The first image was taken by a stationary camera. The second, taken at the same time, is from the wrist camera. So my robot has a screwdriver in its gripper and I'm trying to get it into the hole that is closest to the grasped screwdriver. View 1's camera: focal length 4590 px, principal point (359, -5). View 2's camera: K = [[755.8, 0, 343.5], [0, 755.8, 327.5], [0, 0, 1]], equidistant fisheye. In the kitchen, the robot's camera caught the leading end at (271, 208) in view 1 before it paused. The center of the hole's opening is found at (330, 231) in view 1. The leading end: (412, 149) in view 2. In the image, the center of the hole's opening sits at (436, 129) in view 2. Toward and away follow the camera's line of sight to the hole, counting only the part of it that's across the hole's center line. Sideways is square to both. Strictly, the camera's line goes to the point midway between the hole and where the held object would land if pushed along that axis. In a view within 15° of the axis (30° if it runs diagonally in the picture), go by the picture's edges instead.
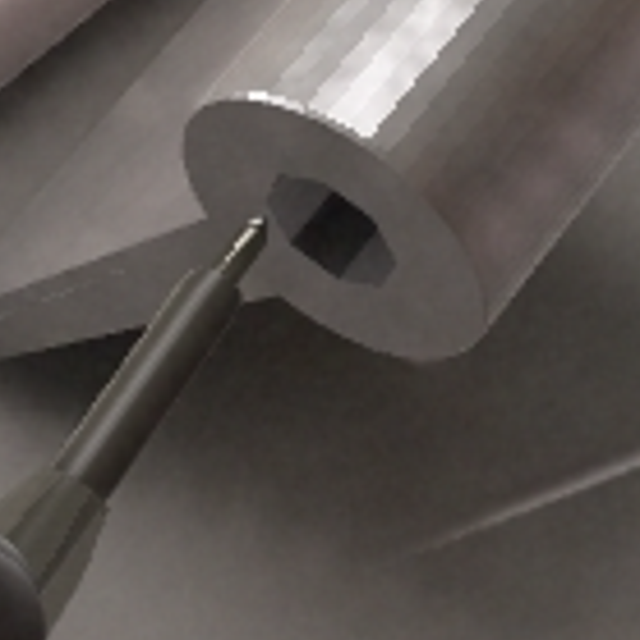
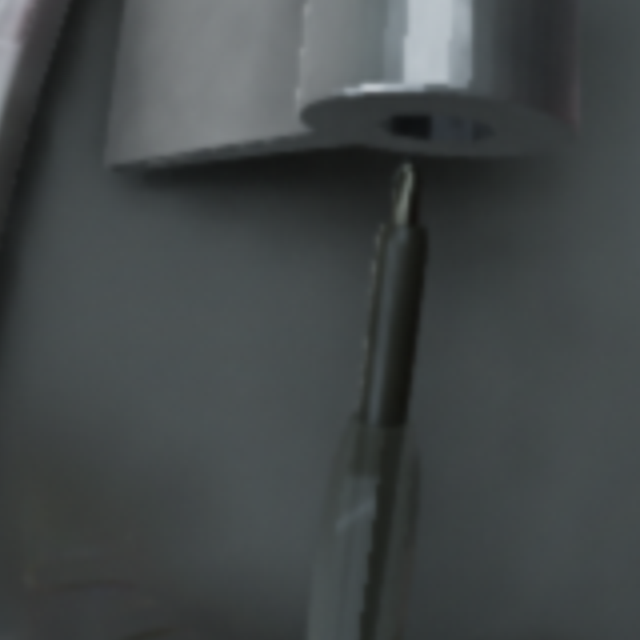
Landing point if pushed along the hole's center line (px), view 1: (295, 179)
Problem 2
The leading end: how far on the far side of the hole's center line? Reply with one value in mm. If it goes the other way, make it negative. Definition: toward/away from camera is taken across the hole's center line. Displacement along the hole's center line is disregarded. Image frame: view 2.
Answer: -5.6
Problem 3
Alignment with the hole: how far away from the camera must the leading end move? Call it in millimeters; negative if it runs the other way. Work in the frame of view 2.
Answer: 5.6
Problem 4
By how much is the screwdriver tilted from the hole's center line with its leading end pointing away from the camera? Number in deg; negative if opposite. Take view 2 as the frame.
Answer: -11
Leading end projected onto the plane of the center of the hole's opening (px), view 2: (414, 115)
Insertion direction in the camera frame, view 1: [0.55, -0.66, 0.51]
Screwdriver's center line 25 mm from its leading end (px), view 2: (387, 376)
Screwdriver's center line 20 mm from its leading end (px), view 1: (141, 394)
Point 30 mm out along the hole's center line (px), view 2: (416, 394)
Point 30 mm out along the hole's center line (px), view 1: (130, 477)
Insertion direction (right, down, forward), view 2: [0.08, -1.00, -0.05]
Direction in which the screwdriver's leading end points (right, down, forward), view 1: [0.54, -0.77, 0.35]
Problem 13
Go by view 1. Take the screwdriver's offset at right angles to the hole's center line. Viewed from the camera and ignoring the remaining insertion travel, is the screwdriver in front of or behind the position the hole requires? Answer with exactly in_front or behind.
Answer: in_front
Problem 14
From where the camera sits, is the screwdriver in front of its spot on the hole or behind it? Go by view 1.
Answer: in front
